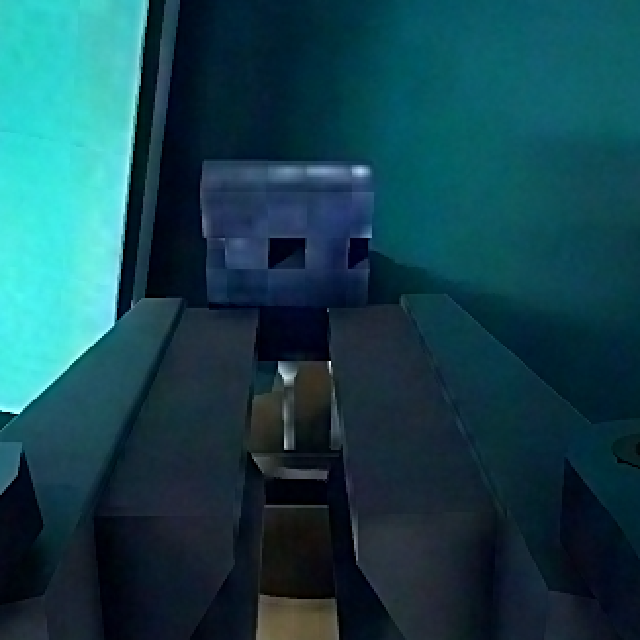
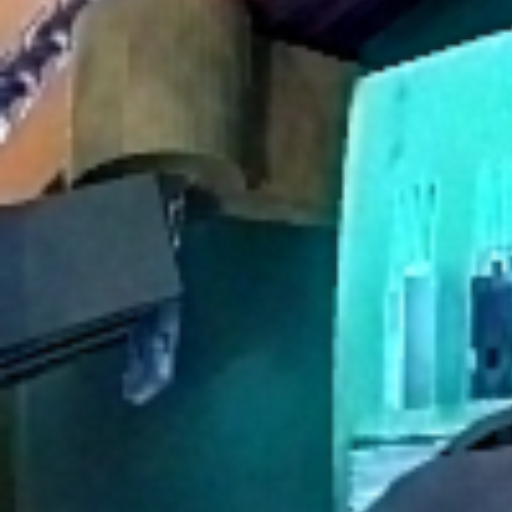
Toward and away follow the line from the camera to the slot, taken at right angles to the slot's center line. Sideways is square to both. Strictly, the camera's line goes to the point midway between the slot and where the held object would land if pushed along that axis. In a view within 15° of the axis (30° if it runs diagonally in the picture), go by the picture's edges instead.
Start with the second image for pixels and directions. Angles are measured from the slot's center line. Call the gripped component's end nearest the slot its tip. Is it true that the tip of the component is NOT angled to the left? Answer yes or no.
yes
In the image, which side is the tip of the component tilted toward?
Right
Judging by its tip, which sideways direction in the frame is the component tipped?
Right
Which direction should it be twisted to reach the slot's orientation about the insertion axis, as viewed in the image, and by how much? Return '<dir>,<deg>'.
clockwise,2
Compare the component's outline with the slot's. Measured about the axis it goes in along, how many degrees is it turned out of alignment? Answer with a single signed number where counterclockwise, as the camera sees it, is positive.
+2 degrees
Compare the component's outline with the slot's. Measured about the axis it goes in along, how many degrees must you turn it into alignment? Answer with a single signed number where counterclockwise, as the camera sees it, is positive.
-2 degrees
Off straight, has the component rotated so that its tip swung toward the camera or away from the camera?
Away from the camera
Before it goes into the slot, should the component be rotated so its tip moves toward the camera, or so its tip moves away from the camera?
It should be rotated so its tip moves toward the camera.
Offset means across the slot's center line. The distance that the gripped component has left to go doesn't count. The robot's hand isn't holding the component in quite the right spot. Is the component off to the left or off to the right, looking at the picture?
It's off to the right.
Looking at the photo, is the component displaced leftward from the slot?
No
